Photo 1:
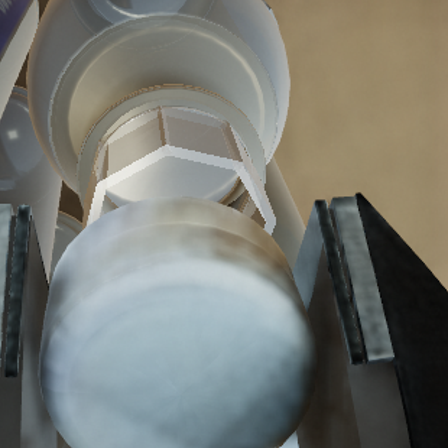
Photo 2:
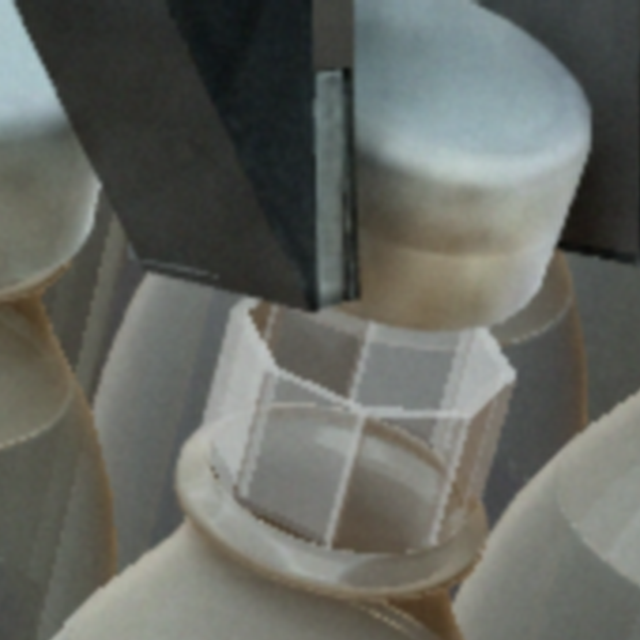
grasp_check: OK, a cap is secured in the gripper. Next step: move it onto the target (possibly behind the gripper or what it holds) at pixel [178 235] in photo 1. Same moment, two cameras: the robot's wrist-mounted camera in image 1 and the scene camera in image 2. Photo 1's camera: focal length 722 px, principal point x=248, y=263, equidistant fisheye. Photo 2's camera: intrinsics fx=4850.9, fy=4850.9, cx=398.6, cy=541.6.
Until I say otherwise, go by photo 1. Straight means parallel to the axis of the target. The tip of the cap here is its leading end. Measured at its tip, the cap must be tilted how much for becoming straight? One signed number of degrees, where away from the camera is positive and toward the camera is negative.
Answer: -5.3°
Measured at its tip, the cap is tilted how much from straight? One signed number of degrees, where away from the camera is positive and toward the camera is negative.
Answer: +5.3°
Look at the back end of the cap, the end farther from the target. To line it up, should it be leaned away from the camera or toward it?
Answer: Away
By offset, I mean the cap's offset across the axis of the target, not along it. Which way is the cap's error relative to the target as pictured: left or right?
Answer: Left
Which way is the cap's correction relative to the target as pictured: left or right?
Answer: Right
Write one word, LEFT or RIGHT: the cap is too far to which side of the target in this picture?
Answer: LEFT
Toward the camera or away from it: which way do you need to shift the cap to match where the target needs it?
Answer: Toward
